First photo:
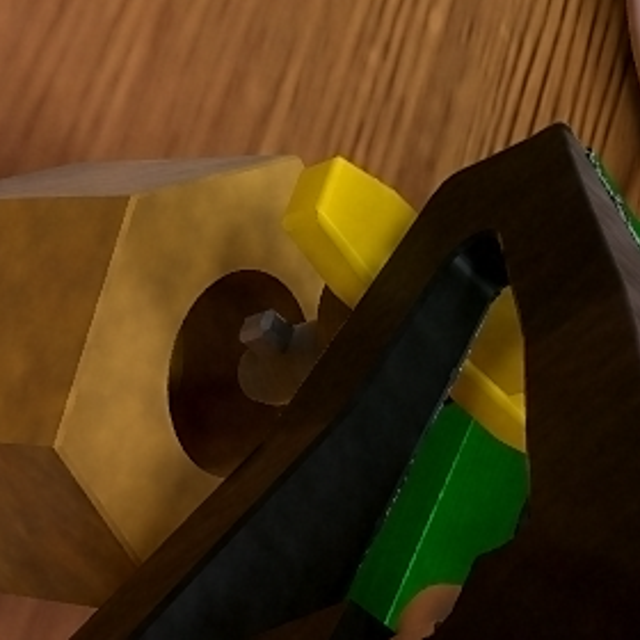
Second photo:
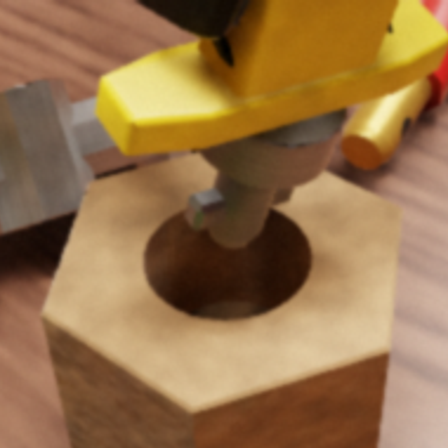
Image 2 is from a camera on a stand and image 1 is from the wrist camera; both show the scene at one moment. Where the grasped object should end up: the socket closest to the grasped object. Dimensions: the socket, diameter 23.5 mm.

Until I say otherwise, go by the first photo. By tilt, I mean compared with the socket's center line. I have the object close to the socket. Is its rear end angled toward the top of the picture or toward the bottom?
Top
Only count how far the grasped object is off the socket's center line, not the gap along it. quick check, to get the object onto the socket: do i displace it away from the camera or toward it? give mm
away from the camera, 1.5 mm
